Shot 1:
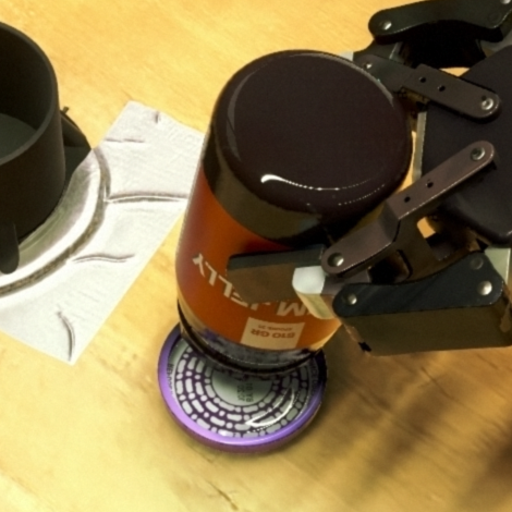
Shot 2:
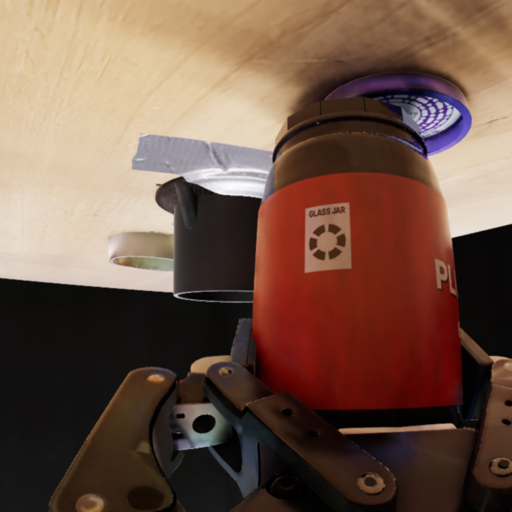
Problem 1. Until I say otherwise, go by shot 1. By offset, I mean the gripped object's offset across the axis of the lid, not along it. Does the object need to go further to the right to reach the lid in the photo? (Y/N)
N
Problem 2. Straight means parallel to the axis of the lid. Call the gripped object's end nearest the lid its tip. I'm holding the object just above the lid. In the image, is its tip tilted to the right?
No
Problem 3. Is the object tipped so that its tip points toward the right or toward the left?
Its tip points toward the left.
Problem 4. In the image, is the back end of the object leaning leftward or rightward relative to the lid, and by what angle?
Rightward, 8°
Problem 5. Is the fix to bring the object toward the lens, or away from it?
Toward the lens, 20.6 mm.
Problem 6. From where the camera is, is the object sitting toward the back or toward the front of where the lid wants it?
back
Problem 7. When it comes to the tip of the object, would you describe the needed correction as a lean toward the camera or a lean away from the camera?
Away
